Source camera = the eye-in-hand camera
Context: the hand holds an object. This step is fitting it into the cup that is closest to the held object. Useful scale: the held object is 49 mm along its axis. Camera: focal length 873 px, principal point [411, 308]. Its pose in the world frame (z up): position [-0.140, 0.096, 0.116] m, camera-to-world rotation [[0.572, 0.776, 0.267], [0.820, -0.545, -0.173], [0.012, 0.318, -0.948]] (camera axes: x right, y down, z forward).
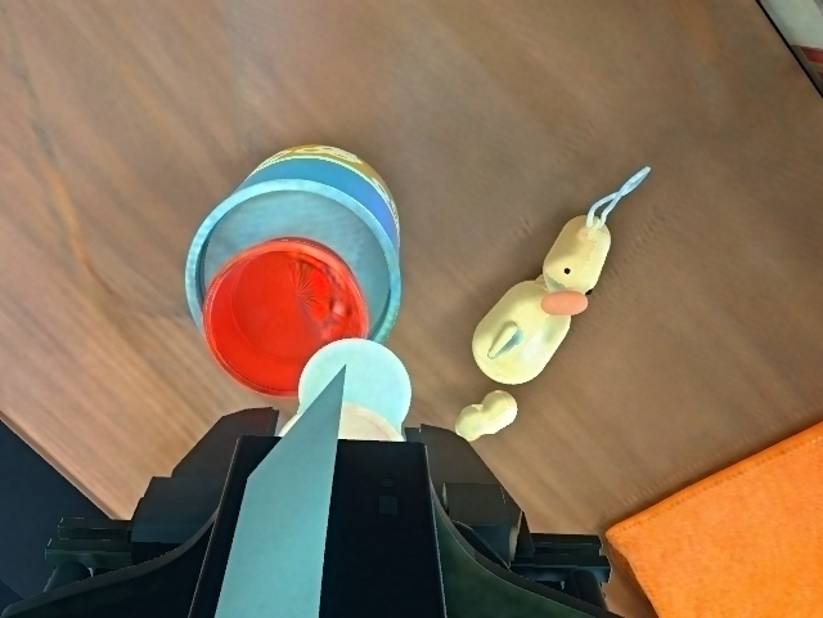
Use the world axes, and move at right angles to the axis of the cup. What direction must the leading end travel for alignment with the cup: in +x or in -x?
-x
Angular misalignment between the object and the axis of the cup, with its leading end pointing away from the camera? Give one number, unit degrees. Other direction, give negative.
+4
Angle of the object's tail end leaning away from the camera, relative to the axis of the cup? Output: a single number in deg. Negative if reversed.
-4
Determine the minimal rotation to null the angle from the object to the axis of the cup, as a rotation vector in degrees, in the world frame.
[2, 4, 0]
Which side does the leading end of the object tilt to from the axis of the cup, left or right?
Right
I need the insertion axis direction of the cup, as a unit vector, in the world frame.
[0.00, 0.00, -1.00]
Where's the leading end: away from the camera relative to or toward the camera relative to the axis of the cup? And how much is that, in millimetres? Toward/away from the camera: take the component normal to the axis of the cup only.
Away, 4.2 mm
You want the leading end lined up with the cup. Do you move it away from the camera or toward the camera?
Toward
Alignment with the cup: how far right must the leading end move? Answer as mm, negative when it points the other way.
-22.8
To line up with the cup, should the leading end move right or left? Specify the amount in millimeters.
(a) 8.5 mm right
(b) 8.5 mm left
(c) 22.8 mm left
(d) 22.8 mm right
c
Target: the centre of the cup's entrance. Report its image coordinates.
[285, 323]
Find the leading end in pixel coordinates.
[355, 391]
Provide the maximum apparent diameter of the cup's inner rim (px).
151 px
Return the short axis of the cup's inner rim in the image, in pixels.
139 px
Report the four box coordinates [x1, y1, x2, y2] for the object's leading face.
[299, 337, 410, 443]
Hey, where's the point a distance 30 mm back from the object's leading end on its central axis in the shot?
[346, 435]
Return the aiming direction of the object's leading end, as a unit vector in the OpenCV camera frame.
[0.00, -0.24, 0.97]
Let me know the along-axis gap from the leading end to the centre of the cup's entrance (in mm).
25.8 mm
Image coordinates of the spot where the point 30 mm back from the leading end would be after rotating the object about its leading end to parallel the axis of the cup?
[348, 444]
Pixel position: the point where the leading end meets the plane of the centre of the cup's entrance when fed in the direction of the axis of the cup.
[359, 355]
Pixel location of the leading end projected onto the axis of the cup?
[272, 356]
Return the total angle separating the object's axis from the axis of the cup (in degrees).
5°
